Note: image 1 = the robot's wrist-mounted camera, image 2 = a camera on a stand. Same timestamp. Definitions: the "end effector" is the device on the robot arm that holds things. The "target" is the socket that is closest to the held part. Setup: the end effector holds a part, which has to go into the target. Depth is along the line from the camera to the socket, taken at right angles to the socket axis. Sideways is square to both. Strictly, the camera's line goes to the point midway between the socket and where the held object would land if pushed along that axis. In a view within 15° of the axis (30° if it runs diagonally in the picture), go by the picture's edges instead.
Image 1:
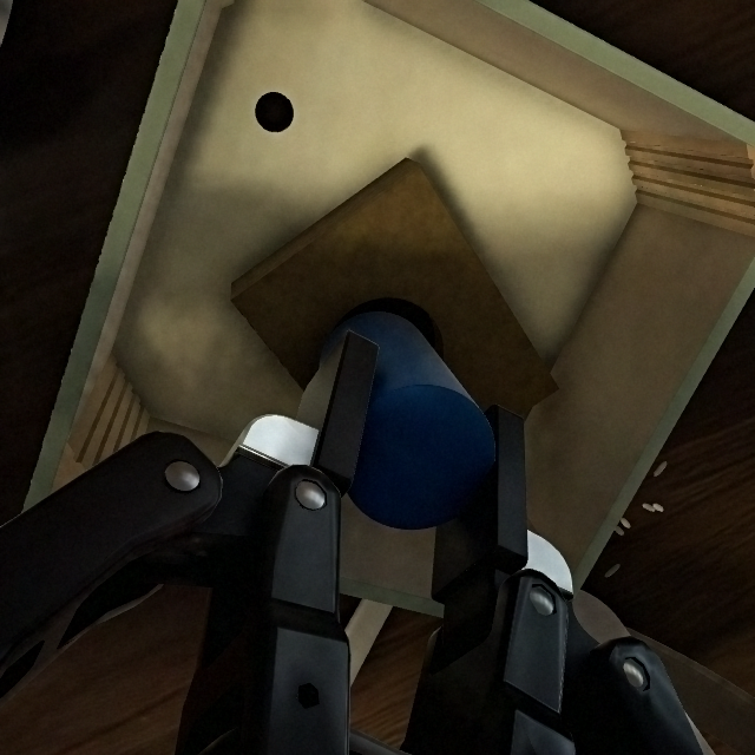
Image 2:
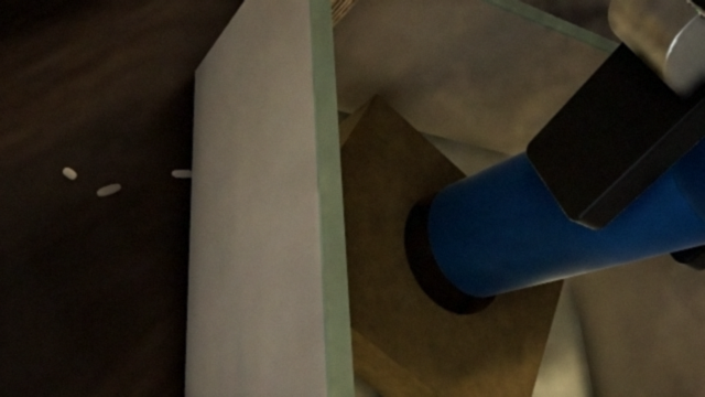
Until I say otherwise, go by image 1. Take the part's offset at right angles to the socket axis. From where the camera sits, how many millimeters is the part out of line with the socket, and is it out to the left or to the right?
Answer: 4 mm, to the left
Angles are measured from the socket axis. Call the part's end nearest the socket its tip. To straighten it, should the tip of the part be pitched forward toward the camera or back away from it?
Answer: The tip should be pitched forward toward the camera.
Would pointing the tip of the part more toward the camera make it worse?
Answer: No
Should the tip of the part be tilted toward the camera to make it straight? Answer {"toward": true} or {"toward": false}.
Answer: {"toward": true}
